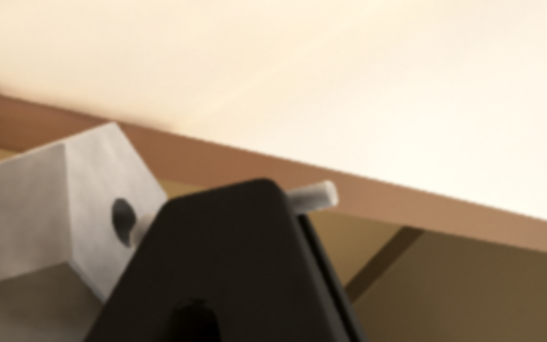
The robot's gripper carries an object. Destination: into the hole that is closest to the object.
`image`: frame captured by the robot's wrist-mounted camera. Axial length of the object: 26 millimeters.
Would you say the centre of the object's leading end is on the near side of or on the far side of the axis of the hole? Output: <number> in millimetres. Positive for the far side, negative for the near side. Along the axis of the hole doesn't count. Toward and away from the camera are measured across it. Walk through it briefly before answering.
Leading end at (137, 241), hole at (125, 222)
Gap along the axis ≈ 3.2 mm
Pushed straight in, it lands at (115, 247)
Its miss has a component of 16.4 px to the near side
Scale that way ≈ 3.92 px/mm
Offset = 16.4 / 3.92 = 4.2 mm
Answer: -4.2

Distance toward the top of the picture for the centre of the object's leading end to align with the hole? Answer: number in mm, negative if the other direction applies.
+2.6

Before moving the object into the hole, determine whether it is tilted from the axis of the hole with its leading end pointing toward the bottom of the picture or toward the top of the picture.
up

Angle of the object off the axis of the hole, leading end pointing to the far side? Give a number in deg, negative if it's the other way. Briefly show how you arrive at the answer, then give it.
If it were straight, the object would be seen about 62° from end-on
It's seen about 56° from end-on
Its tail end leans 62 - 56 = 6° to the near side, so its leading end points to the far side
Answer: +6
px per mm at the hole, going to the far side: 3.8
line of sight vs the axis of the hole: 62°
